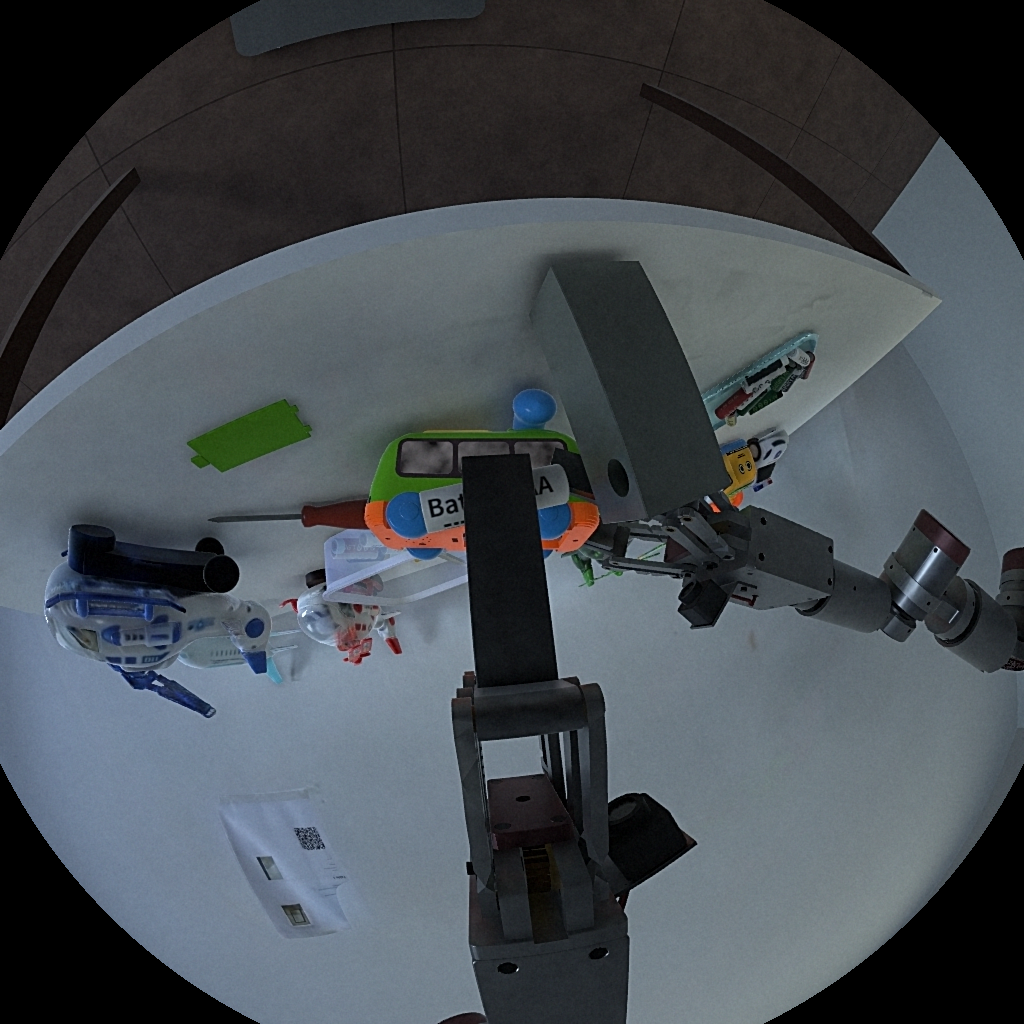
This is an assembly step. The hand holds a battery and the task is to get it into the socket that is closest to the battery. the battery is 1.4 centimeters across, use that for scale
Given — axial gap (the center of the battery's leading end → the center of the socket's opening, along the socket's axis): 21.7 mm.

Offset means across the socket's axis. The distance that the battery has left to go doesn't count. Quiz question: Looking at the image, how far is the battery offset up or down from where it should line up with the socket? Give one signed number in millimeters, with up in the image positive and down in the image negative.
+4.1 mm

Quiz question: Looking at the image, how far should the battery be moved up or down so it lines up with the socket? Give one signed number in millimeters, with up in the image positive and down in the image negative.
-4.1 mm

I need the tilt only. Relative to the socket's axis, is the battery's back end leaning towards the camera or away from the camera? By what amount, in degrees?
away, 2 deg

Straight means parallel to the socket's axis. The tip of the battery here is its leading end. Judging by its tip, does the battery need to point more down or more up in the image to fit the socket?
up

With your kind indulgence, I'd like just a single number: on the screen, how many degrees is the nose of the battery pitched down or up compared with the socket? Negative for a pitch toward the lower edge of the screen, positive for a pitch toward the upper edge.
-5°

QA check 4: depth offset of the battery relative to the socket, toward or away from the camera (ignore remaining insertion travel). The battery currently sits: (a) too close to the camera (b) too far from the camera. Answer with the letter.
a

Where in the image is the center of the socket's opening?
[617, 478]

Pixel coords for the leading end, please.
[565, 482]

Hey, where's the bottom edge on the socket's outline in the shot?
[623, 497]

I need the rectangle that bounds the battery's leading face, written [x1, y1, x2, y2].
[558, 463, 573, 501]

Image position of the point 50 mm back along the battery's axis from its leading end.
[423, 512]

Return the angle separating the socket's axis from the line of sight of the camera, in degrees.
62 deg

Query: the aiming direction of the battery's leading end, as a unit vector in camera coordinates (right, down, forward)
[0.96, -0.21, 0.17]
